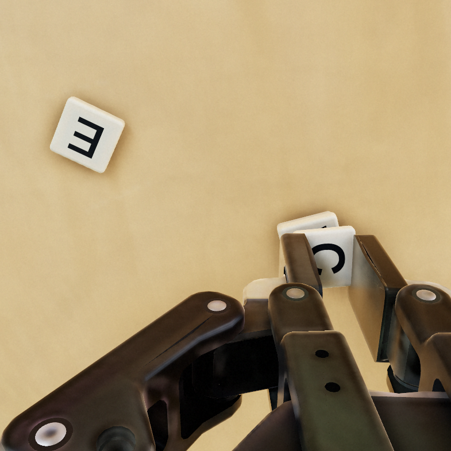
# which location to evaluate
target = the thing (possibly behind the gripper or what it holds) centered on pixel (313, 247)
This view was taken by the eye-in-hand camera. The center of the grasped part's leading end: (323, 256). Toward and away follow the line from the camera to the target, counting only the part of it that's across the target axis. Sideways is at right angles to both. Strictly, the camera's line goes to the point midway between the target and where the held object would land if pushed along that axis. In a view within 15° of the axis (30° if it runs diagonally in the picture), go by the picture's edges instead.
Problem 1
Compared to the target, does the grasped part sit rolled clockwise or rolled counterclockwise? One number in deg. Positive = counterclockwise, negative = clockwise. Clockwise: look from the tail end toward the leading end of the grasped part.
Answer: -10
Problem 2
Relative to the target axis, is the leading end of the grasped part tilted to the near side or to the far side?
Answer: Far side
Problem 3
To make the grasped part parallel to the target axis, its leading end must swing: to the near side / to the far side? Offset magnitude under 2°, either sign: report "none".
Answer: Near side
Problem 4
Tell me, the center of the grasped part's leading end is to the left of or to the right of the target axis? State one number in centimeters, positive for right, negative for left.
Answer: +0.22
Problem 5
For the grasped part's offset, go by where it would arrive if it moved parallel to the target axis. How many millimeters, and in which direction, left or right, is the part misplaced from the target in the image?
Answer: 2.2 mm, right
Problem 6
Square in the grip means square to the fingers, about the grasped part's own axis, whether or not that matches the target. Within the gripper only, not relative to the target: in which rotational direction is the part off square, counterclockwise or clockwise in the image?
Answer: Counterclockwise
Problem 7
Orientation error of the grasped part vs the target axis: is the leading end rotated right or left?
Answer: Left
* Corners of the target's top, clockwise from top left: (278, 229), (336, 215), (348, 265), (292, 278)
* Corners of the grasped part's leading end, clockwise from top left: (291, 230), (352, 224), (355, 281), (295, 286)
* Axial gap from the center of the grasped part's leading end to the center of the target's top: 0.76 cm
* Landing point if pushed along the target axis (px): (320, 245)
